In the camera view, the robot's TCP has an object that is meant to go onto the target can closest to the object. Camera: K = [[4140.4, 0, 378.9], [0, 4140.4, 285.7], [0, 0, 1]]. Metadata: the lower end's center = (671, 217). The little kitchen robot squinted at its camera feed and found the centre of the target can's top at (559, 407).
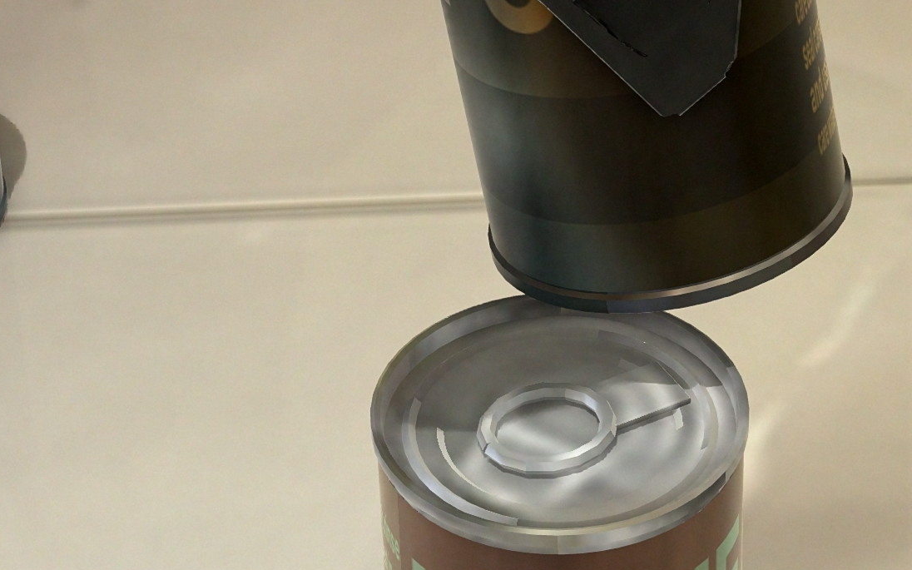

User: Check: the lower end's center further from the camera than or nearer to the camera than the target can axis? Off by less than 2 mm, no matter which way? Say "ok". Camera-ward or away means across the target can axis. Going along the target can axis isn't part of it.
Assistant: further

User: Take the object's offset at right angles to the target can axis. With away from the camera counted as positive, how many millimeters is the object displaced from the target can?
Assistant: 33 mm

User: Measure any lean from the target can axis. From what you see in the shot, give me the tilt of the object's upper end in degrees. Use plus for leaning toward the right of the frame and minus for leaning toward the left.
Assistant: -10°

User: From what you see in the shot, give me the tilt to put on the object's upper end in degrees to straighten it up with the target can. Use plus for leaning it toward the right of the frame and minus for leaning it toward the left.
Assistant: 10°

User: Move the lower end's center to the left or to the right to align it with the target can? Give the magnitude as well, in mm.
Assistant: left, 16 mm

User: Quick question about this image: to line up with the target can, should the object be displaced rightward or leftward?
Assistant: It should be displaced leftward.

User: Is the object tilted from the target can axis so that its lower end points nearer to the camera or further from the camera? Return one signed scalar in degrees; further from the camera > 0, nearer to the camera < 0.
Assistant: -8

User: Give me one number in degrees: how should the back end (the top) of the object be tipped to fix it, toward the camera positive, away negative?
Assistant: +8°
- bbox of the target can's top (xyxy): [368, 289, 748, 533]
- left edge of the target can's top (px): (368, 408)
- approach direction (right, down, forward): [0.04, 0.79, 0.62]
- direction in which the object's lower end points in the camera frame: [0.21, 0.85, 0.49]
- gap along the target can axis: 8 mm
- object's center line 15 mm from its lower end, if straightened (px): (671, 135)
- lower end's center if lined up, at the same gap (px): (558, 361)
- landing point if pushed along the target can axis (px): (670, 262)
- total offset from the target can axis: 37 mm
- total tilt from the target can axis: 13 degrees
